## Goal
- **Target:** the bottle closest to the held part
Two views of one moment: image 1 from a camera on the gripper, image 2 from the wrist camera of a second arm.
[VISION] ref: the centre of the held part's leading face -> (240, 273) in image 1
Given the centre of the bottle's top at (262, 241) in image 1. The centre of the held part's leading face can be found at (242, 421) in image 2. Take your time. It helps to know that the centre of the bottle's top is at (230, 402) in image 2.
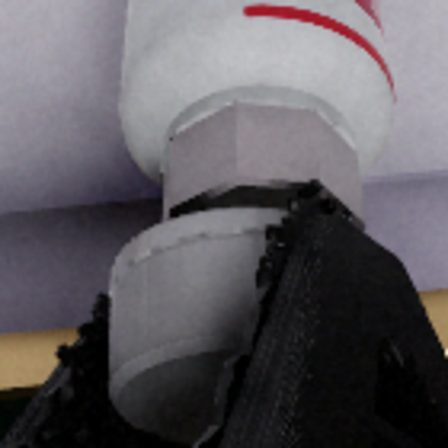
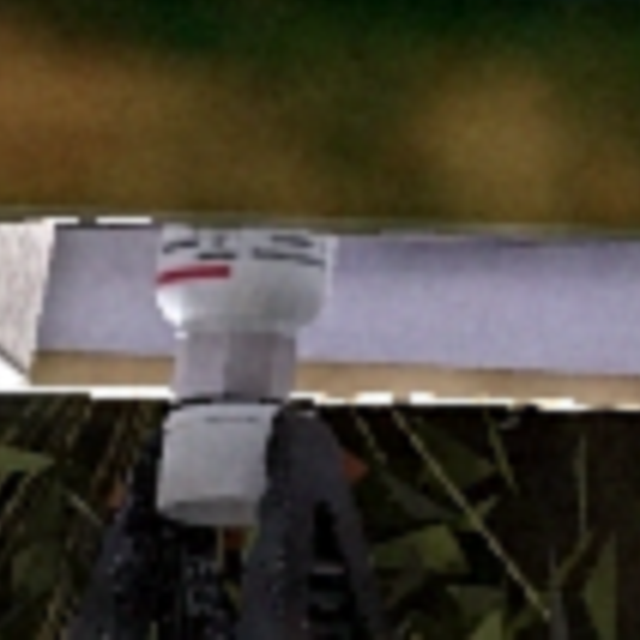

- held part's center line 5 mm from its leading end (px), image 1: (242, 313)
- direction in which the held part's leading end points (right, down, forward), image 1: [-0.02, -0.77, 0.64]
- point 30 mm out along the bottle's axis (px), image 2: (209, 586)
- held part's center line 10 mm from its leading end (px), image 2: (235, 480)
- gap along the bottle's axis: 3.2 mm
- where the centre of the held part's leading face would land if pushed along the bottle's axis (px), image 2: (244, 402)
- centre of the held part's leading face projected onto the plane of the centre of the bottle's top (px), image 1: (240, 250)
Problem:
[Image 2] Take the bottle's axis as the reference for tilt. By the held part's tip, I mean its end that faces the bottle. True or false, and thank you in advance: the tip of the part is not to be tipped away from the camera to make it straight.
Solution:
True
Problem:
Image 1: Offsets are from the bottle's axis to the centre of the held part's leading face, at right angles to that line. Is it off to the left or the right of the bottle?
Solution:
left
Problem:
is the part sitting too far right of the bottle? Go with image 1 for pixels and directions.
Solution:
no
